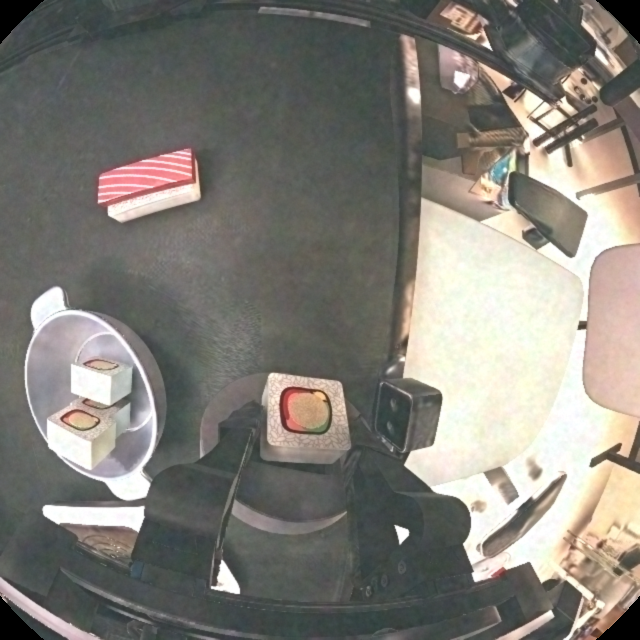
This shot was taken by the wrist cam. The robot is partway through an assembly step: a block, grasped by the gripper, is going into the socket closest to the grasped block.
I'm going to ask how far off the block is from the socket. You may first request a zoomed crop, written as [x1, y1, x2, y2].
[210, 360, 350, 500]
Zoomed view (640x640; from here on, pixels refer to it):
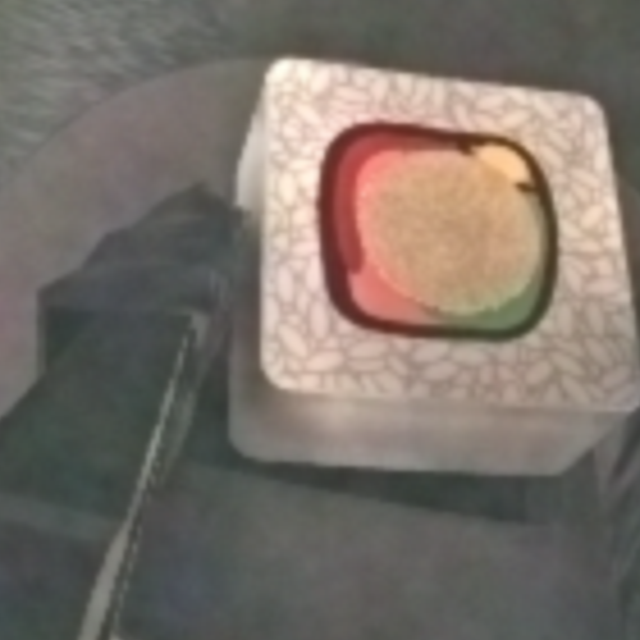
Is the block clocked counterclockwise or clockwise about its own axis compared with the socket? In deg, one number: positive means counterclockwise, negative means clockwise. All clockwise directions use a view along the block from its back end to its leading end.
8
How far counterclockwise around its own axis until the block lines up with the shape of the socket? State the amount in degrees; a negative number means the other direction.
-8
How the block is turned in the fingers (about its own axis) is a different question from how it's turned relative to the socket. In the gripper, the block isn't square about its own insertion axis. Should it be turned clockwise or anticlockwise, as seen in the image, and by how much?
clockwise, 9°
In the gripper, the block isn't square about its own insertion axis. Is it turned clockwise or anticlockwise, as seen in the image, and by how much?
anticlockwise, 9°
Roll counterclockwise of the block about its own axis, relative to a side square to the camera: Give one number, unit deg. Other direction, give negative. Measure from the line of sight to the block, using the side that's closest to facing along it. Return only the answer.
29
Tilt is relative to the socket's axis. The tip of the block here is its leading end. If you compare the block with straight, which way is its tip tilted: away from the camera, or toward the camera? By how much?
Away from the camera, 11 degrees
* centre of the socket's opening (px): (383, 343)
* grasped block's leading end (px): (398, 315)
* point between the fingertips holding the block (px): (424, 249)
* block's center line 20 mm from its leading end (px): (447, 235)
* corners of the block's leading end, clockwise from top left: (237, 155), (543, 189), (573, 476), (225, 458)
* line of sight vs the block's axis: 28°
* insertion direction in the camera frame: [-0.31, 0.81, 0.49]
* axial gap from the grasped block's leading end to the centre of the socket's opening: 5.6 mm
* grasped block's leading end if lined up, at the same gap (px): (395, 316)
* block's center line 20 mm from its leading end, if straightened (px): (448, 204)
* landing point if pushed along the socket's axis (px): (386, 343)
